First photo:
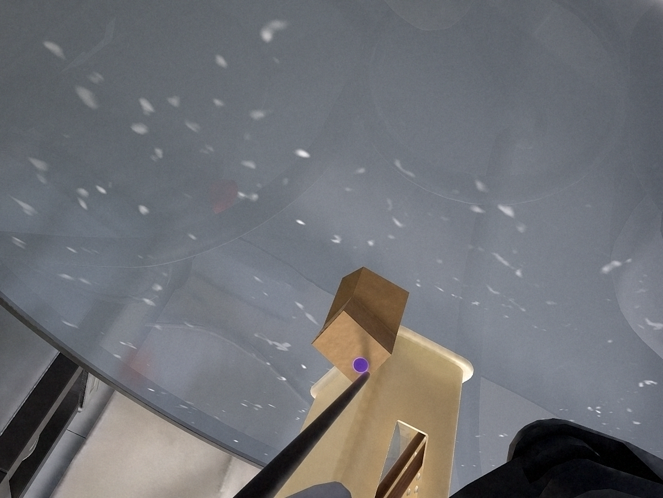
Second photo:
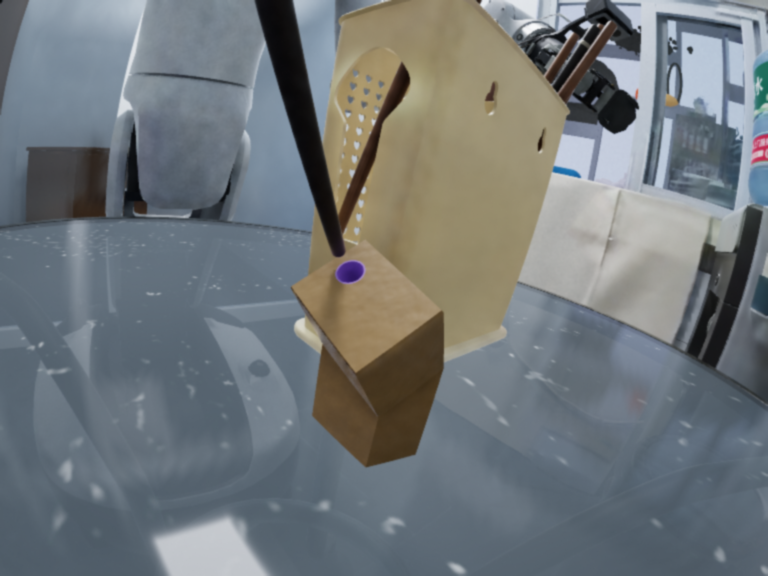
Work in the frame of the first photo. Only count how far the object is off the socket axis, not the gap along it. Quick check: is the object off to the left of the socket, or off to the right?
It's off to the right.
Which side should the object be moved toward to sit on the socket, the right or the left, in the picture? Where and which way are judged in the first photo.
left
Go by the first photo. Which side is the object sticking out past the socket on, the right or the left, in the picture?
right
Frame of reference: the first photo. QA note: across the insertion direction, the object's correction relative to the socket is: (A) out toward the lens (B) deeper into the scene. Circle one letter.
A
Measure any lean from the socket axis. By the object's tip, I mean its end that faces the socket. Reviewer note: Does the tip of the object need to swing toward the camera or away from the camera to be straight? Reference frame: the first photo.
The tip needs to swing 4° toward the camera.
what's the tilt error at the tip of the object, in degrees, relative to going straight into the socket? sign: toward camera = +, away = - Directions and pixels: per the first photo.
-4°
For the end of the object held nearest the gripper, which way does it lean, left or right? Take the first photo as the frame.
left
